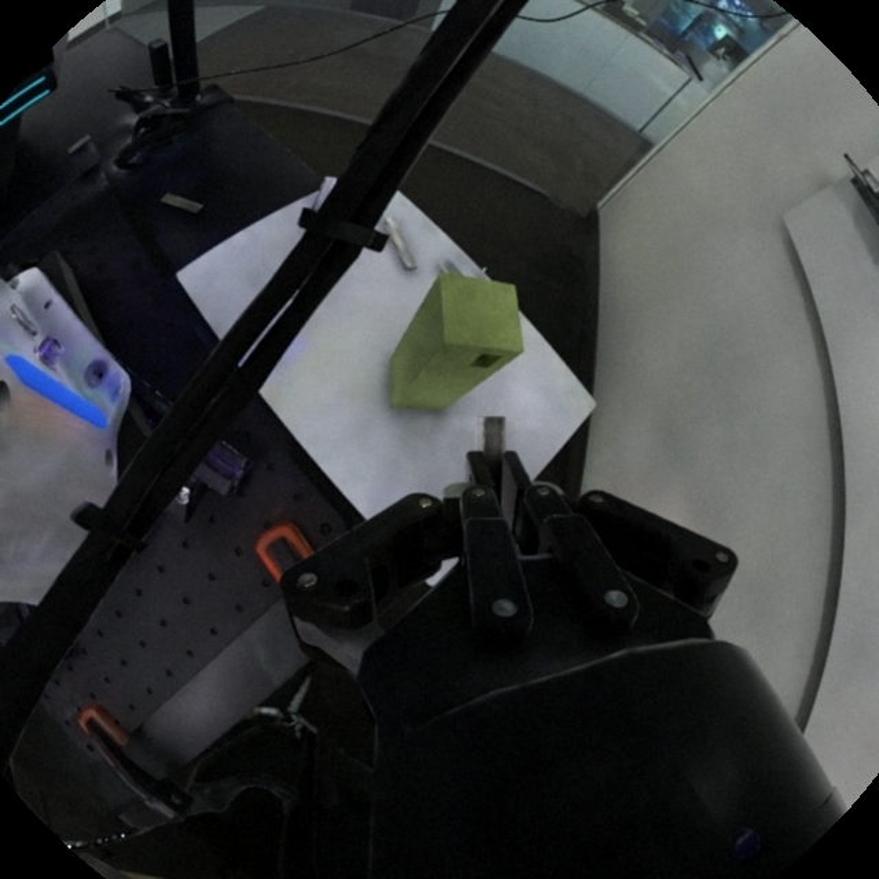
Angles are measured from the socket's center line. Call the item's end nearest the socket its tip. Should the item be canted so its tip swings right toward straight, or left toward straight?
Left

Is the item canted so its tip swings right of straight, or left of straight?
Right

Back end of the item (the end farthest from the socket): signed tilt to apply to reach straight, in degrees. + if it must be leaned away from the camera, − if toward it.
-10.4°
